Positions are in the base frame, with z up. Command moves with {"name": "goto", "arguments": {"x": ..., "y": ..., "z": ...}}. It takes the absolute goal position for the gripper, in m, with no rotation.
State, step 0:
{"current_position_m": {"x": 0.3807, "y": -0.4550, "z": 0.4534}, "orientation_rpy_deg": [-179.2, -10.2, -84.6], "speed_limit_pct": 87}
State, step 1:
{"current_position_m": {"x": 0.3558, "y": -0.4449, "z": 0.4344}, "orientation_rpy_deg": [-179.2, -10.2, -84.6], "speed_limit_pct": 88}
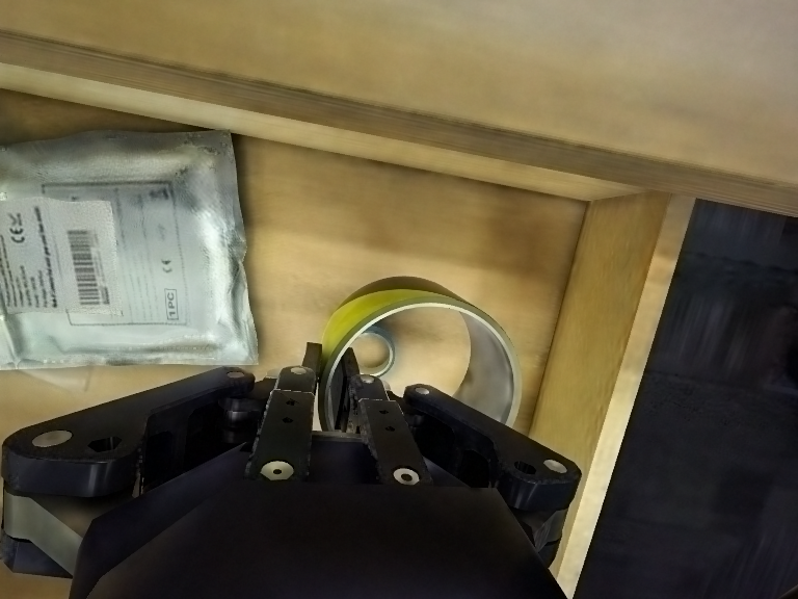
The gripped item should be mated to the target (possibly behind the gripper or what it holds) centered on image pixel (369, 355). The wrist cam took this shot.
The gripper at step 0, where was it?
{"x": 0.3807, "y": -0.4550, "z": 0.4534}

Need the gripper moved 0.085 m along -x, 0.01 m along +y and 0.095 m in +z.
{"name": "goto", "arguments": {"x": 0.2708, "y": -0.4349, "z": 0.5294}}
